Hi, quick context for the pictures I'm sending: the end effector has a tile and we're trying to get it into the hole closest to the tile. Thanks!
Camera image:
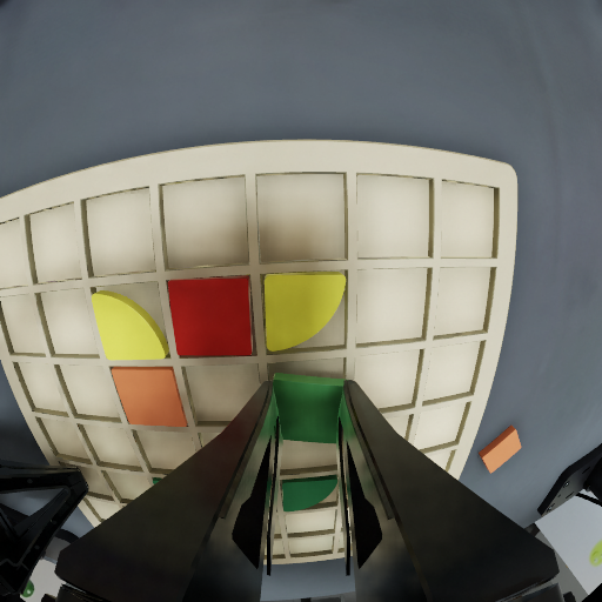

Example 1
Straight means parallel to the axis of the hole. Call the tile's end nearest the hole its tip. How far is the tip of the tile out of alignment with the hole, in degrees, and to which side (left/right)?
6.2 degrees, right
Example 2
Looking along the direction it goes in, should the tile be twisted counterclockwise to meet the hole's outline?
Yes.
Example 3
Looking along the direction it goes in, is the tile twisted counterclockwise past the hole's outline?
No.
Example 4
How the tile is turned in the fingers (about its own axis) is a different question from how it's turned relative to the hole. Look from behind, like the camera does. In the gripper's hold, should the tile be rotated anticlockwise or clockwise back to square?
It should be rotated anticlockwise by 7.4 degrees.
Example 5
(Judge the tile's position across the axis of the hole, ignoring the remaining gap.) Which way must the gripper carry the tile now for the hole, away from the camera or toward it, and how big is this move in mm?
Toward the camera, 3.2 mm.
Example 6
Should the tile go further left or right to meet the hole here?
right
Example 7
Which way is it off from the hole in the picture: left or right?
Left
